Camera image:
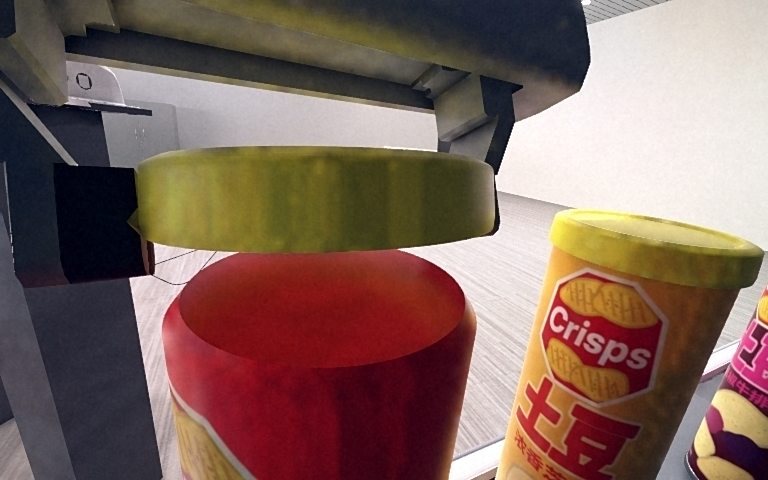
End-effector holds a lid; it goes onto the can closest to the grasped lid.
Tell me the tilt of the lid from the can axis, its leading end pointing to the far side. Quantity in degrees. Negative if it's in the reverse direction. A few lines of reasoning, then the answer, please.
If it were straight, the lid would be seen about 76° from end-on
It's seen about 84° from end-on
Its back end leans 84 - 76 = 8° to the far side, so its leading end points to the near side
Answer: -8
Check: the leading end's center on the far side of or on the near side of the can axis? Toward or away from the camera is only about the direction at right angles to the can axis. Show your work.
Leading end at (332, 222), can at (332, 279)
Gap along the axis ≈ 12.7 mm
Pushed straight on, it lands at (330, 272)
Its miss has a component of 7.4 px to the far side
Scale that way ≈ 1.69 px/mm
Offset = 7.4 / 1.69 = 4.4 mm
Answer: Far side
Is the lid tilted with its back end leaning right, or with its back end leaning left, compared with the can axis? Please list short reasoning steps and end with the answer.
Leading end at (332, 222)
10 mm back along its center line: (331, 179)
If it were straight, that would be at (333, 179)
The difference has a component of 2.6 px left
At about 4.44 px/mm, that's 2.6 / 4.44 = 0.6 mm
Its back end leans asin(0.6 / 10) = 3° that way, so its leading end points right
Answer: Left
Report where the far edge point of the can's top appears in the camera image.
(333, 239)
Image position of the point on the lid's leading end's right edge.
(476, 220)
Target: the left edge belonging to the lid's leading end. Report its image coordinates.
(165, 225)
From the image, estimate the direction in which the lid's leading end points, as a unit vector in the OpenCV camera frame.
[0.00, 0.99, 0.16]
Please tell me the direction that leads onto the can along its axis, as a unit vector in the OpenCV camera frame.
[-0.08, 0.95, 0.29]
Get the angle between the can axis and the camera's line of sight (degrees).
66
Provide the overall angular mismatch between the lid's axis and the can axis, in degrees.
9
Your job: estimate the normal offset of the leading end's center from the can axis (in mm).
4.4
